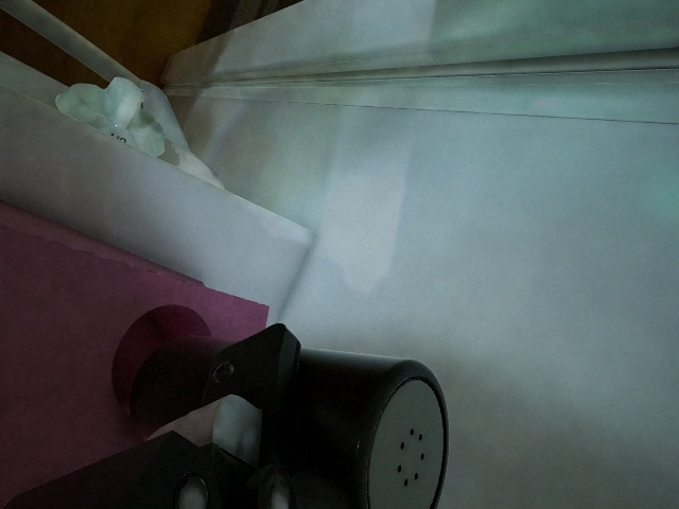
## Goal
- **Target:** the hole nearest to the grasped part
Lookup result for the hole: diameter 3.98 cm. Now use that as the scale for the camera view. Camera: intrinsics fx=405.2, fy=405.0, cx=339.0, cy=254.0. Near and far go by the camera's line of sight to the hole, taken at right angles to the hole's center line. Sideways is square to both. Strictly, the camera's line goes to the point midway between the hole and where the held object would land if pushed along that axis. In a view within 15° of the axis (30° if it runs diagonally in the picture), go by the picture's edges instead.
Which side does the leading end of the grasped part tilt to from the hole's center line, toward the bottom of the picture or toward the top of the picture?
up
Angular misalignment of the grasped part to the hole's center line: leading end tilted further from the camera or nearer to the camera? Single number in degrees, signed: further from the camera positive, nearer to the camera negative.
7
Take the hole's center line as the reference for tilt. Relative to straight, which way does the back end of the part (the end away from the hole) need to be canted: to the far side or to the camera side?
Far side
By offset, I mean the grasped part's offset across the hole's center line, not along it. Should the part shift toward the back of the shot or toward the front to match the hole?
Toward the front
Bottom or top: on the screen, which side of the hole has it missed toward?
bottom
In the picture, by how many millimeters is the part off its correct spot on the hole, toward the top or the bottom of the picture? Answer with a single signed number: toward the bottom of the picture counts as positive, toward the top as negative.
+8.0 mm
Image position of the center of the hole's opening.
[168, 361]
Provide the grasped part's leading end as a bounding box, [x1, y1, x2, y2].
[129, 335, 229, 447]
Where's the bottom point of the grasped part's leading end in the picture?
[165, 447]
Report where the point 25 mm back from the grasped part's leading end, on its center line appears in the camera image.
[227, 402]
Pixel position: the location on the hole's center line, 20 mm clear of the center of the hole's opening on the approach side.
[207, 368]
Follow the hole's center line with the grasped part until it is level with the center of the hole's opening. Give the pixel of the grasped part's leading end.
[177, 388]
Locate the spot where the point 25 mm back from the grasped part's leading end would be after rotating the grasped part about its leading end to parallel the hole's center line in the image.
[235, 400]
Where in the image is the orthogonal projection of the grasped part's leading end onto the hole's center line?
[176, 363]
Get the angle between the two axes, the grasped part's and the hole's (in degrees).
7°
